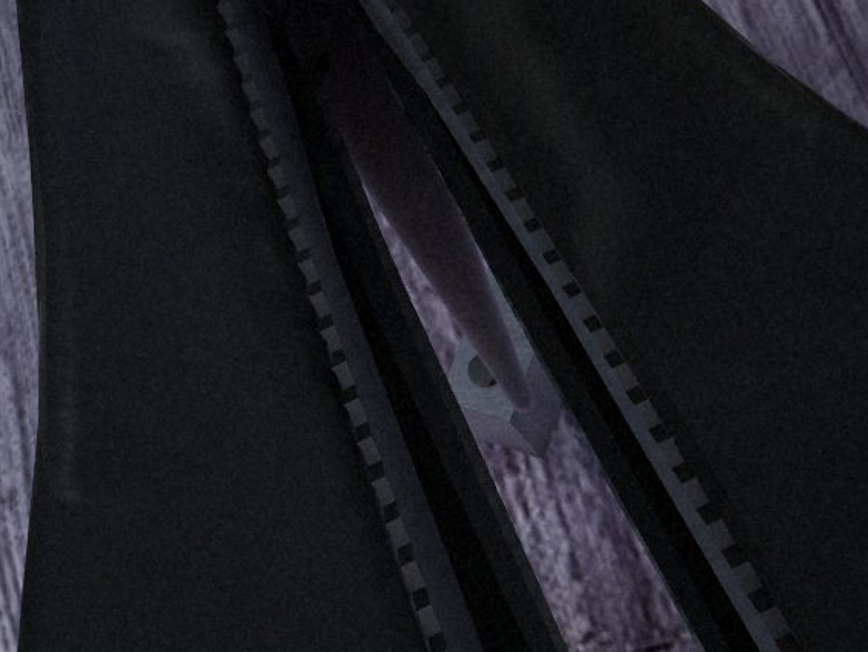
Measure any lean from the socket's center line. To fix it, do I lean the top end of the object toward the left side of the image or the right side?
Left side
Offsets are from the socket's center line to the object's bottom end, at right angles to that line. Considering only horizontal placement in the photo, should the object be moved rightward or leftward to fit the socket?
It should be moved leftward.
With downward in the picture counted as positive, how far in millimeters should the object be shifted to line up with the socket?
-7.3 mm
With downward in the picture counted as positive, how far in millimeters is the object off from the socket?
+7.3 mm
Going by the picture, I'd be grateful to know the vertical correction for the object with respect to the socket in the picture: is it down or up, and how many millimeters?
Up, 7.3 mm
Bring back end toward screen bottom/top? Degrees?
Toward screen top, 6°
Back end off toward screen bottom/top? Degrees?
Toward screen bottom, 6°
